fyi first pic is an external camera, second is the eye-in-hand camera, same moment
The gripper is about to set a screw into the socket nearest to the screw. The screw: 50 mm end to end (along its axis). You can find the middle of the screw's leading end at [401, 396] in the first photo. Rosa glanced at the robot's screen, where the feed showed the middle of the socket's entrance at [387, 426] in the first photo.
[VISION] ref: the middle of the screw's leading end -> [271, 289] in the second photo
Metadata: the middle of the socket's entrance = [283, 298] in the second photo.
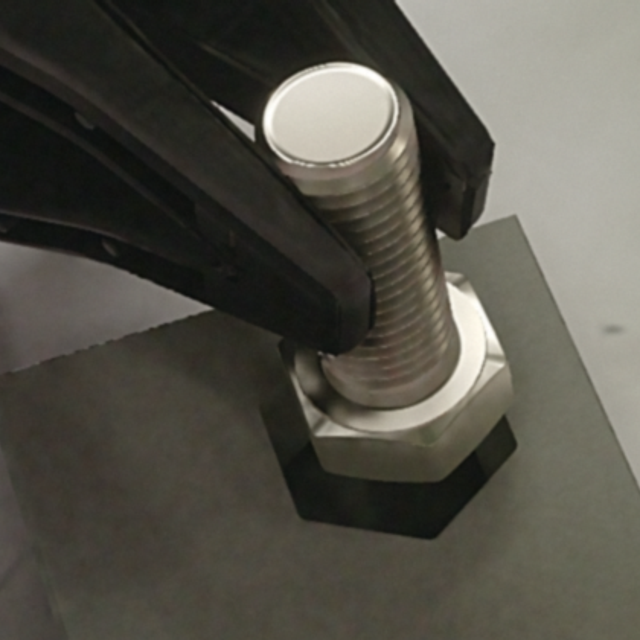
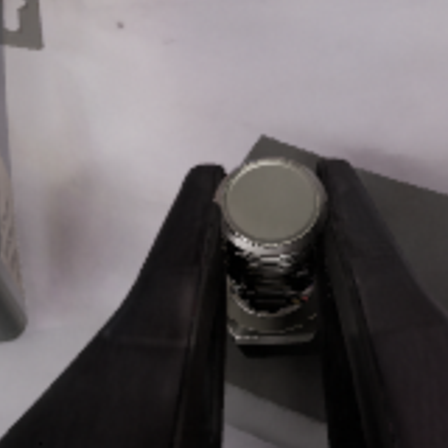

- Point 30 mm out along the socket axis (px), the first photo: [390, 304]
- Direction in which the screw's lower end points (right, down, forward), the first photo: [0.14, 0.52, 0.84]
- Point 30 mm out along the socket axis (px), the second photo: [283, 227]
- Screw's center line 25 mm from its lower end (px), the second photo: [271, 254]
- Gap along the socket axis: 4.3 mm
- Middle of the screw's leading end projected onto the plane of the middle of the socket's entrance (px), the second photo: [271, 298]
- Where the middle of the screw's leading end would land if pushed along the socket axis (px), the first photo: [401, 412]
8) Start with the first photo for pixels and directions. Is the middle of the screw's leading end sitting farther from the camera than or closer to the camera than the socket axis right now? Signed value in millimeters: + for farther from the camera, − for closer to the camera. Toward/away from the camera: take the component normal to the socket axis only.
1.9
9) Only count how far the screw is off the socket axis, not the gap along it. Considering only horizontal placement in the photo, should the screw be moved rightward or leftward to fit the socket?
It should be moved leftward.
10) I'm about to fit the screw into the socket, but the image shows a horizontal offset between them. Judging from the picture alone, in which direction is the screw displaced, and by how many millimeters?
Right, 1.6 mm.
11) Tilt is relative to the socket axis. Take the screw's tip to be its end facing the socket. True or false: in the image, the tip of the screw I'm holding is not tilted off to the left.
True
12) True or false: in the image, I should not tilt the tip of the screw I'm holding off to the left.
False
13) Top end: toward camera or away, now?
away
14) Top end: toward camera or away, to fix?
toward
